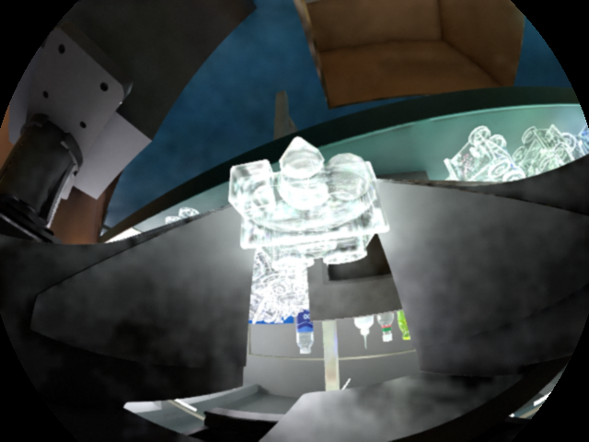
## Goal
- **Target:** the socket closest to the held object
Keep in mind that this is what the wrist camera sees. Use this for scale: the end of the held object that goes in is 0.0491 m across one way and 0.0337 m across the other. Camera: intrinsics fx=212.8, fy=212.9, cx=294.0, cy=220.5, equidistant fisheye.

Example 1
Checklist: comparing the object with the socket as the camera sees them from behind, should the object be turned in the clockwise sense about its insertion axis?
Yes
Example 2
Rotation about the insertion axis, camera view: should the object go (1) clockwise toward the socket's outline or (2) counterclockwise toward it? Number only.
1
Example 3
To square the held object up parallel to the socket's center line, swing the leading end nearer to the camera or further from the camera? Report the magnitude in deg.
3° nearer
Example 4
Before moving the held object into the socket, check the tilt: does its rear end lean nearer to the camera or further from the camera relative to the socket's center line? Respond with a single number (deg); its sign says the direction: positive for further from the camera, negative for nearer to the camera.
-3
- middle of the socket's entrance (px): x=364, y=250
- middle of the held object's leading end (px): x=316, y=238
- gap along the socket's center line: 2.4 cm
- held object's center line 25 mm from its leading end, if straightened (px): x=311, y=219
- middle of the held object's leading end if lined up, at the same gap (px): x=369, y=236
